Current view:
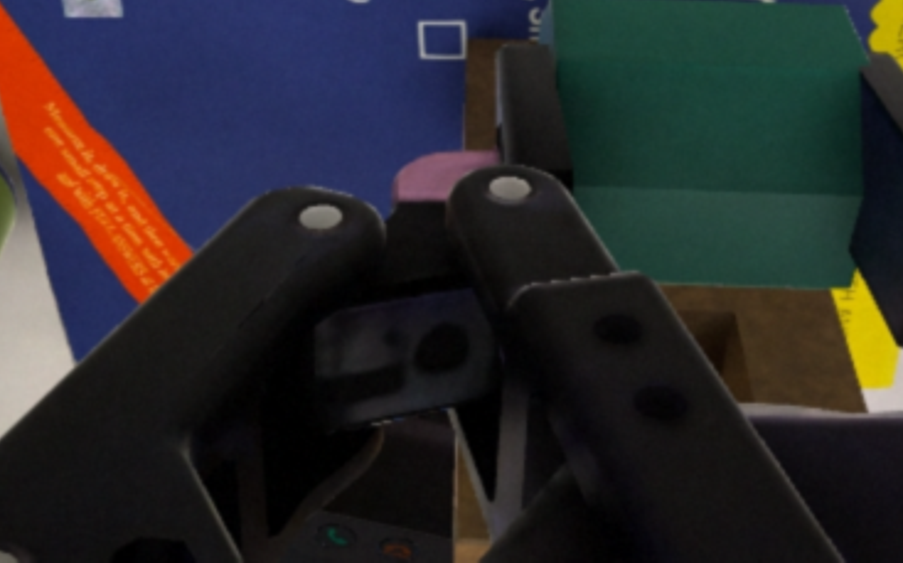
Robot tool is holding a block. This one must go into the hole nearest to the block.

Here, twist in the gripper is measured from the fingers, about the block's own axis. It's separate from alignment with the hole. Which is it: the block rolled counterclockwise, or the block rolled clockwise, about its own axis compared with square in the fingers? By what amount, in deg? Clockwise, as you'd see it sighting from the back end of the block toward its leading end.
0°

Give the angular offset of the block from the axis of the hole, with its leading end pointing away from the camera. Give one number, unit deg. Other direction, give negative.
-1

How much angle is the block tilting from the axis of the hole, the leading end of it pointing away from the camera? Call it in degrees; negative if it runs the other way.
-1

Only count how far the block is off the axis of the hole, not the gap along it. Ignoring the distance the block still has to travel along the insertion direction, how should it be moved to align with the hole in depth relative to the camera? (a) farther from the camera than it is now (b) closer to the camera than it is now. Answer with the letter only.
a

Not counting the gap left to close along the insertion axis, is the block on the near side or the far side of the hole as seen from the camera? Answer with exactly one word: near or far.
near

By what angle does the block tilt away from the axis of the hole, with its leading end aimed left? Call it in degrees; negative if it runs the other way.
1

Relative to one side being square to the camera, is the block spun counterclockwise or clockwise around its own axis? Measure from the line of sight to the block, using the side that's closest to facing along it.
Counterclockwise
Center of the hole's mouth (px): [631, 393]
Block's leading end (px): [668, 246]
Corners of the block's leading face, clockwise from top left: [529, 200], [790, 209], [818, 297], [534, 287]
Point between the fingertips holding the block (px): [684, 108]
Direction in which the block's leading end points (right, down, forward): [-0.04, 0.82, 0.57]
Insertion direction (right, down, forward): [-0.02, 0.81, 0.59]
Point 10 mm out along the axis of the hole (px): [637, 353]
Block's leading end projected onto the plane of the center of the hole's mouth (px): [635, 438]
